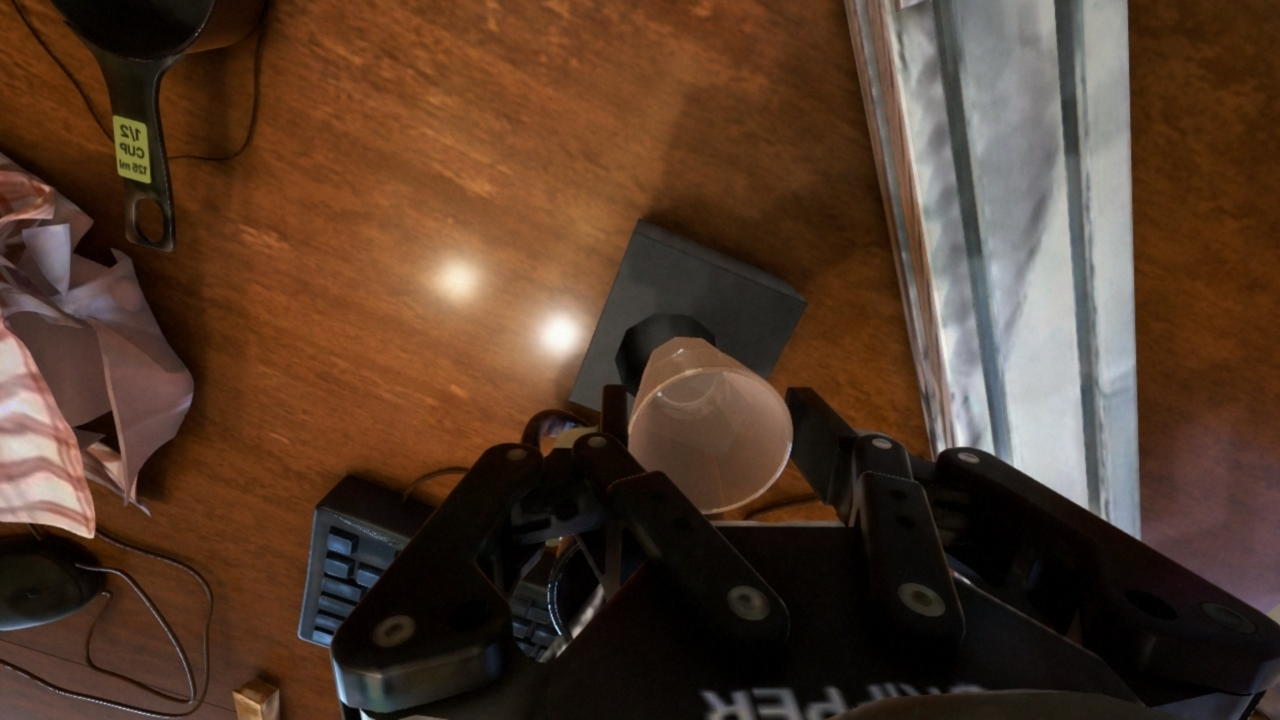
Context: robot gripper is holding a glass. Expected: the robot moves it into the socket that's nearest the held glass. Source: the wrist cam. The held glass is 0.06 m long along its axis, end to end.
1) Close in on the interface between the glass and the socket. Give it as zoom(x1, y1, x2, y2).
zoom(500, 270, 750, 520)
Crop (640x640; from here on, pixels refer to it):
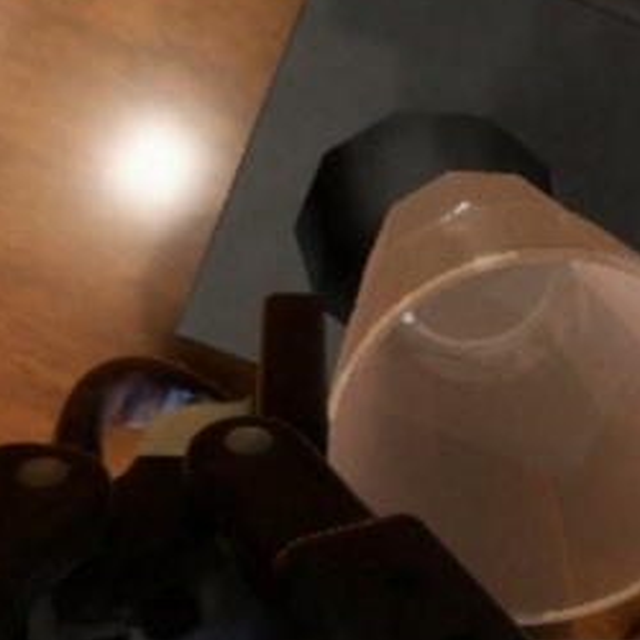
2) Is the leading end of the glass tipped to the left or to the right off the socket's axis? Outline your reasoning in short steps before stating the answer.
Leading end at [472, 267]
50 mm back along its center line: [524, 410]
If it were straight, that would be at [487, 416]
The difference has a component of 37.2 px to the right
At about 7.65 px/mm, that's 37.2 / 7.65 = 4.9 mm
Its rear end leans asin(4.9 / 50) = 6° that way, so its leading end points to the left
Answer: Left
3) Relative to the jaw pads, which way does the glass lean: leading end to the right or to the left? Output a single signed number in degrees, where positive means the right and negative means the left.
0
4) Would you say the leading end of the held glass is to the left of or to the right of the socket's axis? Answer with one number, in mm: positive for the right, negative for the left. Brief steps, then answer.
Leading end at [472, 267], socket at [431, 238]
Gap along the axis ≈ 8.7 mm
Pushed straight in, it lands at [470, 247]
Its miss has a component of 38.1 px to the right
Scale that way ≈ 5.76 px/mm
Offset = 38.1 / 5.76 = 6.6 mm
Answer: 6.6
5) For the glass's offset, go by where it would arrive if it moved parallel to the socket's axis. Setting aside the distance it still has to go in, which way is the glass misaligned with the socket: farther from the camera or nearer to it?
Farther
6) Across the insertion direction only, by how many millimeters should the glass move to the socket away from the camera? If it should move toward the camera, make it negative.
-2.2 mm
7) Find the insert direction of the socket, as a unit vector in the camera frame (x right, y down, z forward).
[0.04, -0.37, 0.93]
